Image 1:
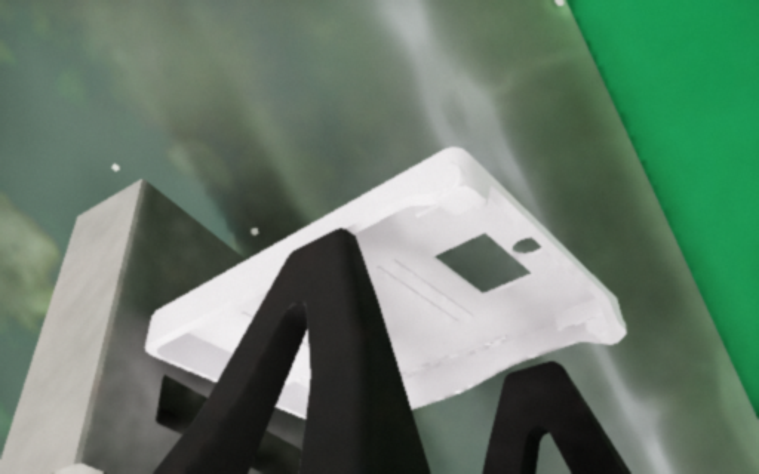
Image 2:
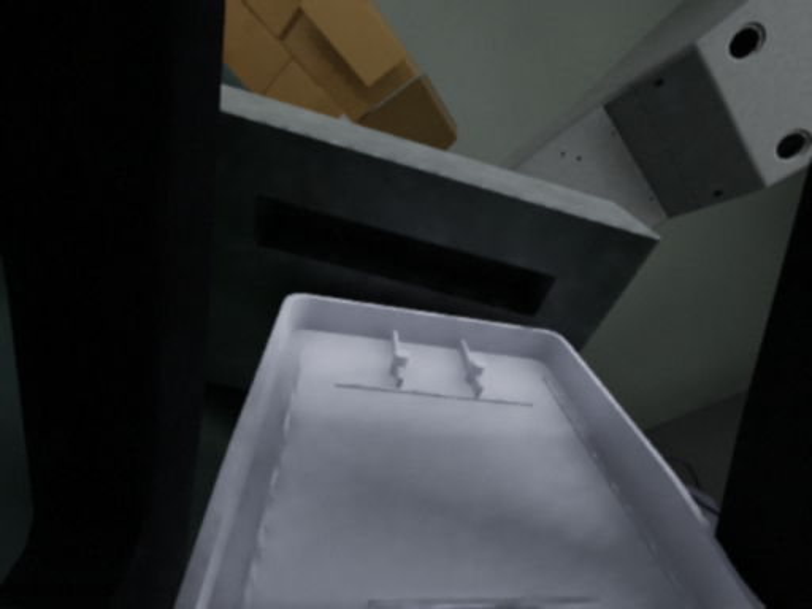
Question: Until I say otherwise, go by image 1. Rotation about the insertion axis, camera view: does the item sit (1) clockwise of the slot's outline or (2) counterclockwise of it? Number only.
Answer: 2
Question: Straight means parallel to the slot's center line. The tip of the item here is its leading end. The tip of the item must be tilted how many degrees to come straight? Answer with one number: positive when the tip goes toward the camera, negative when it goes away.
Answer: +9°
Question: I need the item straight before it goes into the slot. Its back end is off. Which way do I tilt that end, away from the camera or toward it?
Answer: Away from the camera.
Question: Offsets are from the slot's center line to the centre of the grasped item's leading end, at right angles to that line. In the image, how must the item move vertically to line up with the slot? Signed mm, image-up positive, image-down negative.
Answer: -16.7 mm
